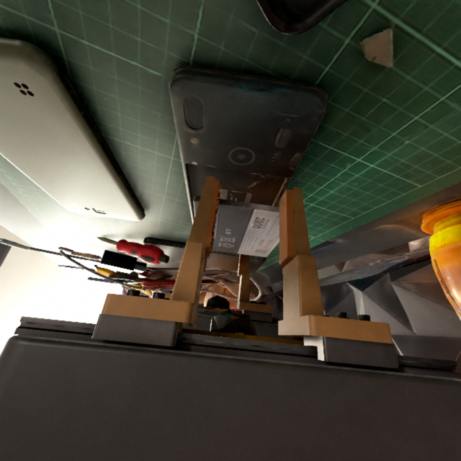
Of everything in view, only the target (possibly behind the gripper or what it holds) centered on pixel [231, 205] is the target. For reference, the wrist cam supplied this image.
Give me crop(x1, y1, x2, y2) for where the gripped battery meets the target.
crop(120, 70, 360, 310)
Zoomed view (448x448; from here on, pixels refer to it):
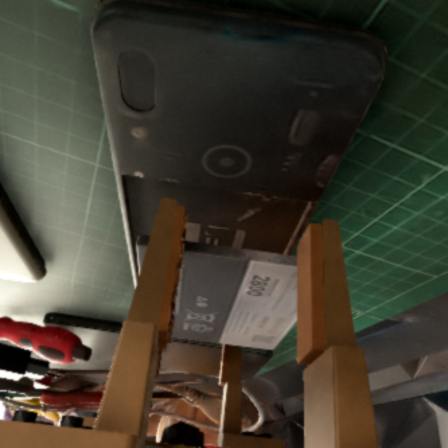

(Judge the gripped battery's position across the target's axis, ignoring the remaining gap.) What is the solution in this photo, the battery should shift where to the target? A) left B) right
A

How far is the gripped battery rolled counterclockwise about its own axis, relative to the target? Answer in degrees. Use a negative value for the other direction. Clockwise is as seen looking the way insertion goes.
-1

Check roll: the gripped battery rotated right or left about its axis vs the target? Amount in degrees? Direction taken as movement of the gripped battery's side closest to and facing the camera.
1° right

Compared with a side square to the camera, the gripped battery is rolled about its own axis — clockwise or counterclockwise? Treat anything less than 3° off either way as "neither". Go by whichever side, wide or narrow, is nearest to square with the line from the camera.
Clockwise

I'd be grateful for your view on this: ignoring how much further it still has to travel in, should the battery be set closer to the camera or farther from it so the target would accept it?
farther

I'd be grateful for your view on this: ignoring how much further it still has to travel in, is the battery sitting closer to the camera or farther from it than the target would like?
closer
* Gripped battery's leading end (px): (221, 300)
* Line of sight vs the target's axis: 59°
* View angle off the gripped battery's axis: 65°
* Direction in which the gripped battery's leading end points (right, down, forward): [0.10, -0.90, 0.42]
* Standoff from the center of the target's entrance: 22.8 mm
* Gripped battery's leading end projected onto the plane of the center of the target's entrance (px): (226, 249)
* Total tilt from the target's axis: 1°
